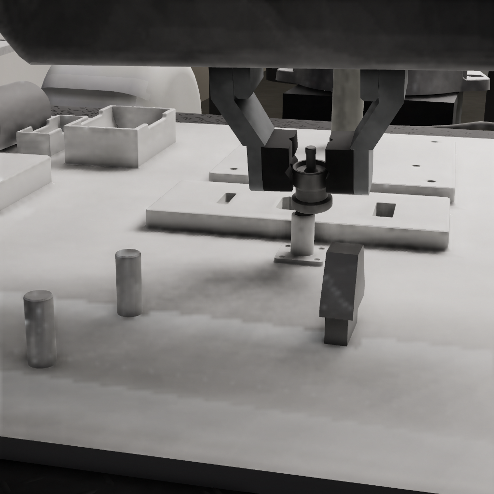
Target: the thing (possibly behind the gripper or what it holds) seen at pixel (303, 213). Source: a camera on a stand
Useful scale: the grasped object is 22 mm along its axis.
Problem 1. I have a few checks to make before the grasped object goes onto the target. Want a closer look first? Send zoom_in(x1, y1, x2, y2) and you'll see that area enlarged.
zoom_in(240, 130, 350, 240)
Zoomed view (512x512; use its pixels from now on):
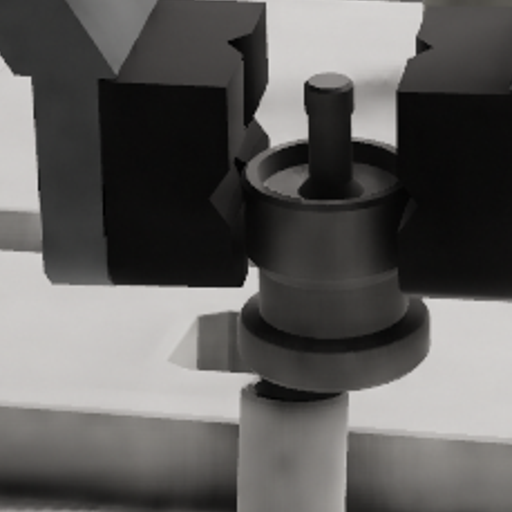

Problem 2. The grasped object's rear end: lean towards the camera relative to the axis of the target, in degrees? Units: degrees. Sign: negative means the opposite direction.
10.7

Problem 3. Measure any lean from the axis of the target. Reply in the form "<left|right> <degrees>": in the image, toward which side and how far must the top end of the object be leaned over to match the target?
right 2.9

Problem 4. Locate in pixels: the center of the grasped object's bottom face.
(334, 351)

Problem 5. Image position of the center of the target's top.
(294, 387)

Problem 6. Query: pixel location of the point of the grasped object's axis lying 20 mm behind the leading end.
(329, 107)

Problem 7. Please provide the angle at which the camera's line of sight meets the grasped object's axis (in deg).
63.9 degrees

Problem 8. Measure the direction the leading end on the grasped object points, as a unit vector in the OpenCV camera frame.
[0.05, 0.88, 0.48]

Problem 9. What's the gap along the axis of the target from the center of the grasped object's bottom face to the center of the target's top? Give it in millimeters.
2.9 mm

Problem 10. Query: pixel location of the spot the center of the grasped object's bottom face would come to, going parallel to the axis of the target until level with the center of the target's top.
(333, 388)
